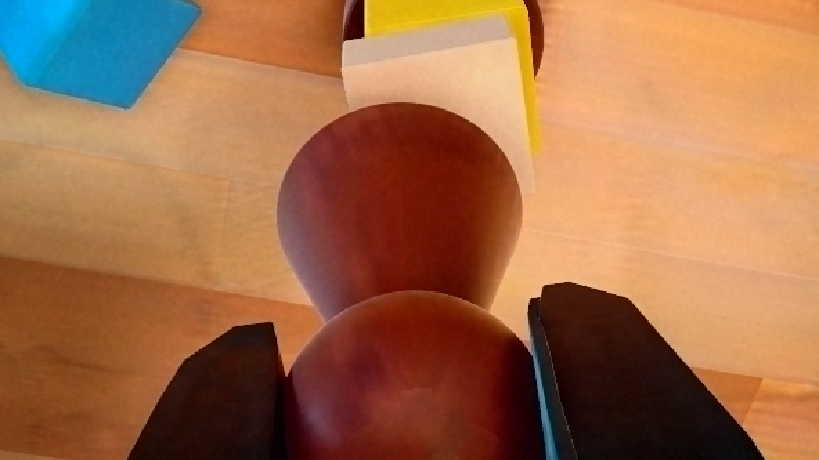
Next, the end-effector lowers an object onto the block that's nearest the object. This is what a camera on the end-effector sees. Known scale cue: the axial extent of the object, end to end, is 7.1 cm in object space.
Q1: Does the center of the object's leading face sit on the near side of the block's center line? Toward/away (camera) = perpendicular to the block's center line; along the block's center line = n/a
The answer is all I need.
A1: No
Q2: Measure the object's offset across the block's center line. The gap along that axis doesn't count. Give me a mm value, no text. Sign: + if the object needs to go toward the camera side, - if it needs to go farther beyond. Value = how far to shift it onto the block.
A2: 9
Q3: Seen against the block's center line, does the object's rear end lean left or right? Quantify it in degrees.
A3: Right, 0.6°
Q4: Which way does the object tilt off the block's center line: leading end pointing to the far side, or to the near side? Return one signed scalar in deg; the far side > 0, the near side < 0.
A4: 0.9
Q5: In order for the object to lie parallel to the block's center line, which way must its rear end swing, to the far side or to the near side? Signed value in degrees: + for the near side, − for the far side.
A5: -0.9
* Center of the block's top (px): [442, 134]
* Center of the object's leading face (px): [399, 214]
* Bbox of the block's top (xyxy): [339, 36, 538, 224]
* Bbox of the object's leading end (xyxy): [277, 99, 520, 317]
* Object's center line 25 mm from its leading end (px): [406, 294]
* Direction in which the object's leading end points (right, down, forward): [-0.04, -0.44, 0.89]
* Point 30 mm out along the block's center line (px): [456, 219]
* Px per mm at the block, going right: 6.1
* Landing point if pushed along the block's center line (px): [398, 190]
